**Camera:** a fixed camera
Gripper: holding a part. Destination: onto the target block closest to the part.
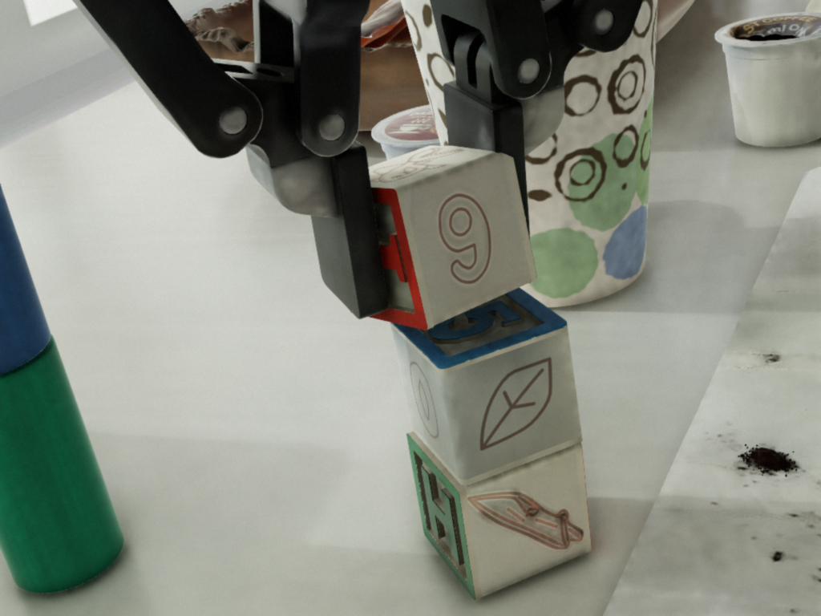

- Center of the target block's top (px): (475, 319)
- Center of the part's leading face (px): (442, 297)
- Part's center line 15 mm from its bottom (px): (427, 231)
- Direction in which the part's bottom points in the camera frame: [0.22, 0.93, 0.29]
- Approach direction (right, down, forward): [0.16, 0.89, 0.43]
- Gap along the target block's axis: 3.9 mm
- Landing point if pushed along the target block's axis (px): (445, 313)
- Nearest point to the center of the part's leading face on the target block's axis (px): (472, 302)
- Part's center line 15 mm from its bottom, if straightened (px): (431, 234)

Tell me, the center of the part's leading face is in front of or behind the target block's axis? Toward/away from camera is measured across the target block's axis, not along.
Behind

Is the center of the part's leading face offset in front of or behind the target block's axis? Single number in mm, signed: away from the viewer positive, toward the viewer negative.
+5.1

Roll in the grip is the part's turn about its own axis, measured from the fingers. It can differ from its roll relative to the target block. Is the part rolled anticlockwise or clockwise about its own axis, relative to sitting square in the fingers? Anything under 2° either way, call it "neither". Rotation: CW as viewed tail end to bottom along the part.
Anticlockwise

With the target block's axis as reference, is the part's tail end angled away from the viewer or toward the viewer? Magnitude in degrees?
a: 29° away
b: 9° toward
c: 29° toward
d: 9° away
d

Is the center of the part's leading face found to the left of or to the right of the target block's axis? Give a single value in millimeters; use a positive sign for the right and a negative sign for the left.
-6.2

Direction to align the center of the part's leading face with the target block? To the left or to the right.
Right

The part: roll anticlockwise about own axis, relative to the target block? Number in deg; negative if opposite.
+15
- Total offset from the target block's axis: 8.0 mm
